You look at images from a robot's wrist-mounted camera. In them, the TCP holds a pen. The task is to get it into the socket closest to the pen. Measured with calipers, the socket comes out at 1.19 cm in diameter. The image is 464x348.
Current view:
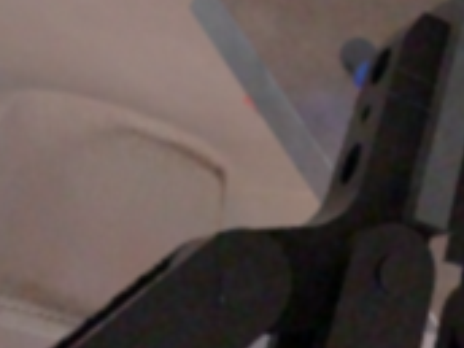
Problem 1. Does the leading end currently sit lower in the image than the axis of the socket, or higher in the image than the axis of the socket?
Lower
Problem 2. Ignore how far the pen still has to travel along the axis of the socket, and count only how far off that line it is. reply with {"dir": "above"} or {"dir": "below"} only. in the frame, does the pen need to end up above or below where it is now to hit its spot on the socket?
{"dir": "above"}
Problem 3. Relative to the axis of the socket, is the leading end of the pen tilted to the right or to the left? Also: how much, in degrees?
Hard to tell from this view: somewhere between 23 deg left and 8 deg right. A closer look or another angle would help.
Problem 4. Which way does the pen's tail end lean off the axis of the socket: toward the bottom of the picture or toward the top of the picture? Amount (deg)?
Can't tell exactly from this view: somewhere between 6 deg up and 24 deg down. I'd look again from closer, or from another side.
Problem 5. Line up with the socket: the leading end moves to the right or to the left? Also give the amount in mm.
Right, 2.3 mm
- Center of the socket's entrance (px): (359, 58)
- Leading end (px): (355, 81)
